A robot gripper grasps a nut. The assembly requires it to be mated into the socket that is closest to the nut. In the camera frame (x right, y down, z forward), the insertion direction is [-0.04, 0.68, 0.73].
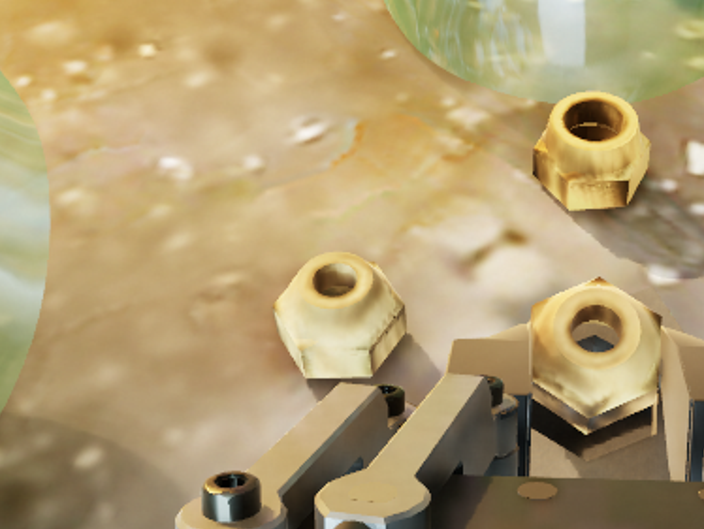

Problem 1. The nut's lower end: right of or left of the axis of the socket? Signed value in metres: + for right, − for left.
0.000
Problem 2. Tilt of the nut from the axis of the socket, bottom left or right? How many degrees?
left, 1°
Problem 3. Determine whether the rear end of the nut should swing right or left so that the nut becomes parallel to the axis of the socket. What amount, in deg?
left, 1°
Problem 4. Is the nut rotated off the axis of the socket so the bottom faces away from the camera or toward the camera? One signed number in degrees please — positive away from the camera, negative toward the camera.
16
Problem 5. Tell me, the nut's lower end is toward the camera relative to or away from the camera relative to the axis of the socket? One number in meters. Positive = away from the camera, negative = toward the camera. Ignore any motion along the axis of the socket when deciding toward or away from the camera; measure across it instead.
0.003
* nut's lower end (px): (591, 365)
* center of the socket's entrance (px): (590, 395)
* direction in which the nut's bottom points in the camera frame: [-0.03, 0.46, 0.89]
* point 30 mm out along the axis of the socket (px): (600, 295)
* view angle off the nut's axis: 21°
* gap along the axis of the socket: 0.006 m
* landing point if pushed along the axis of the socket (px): (589, 382)
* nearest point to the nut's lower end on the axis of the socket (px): (592, 378)
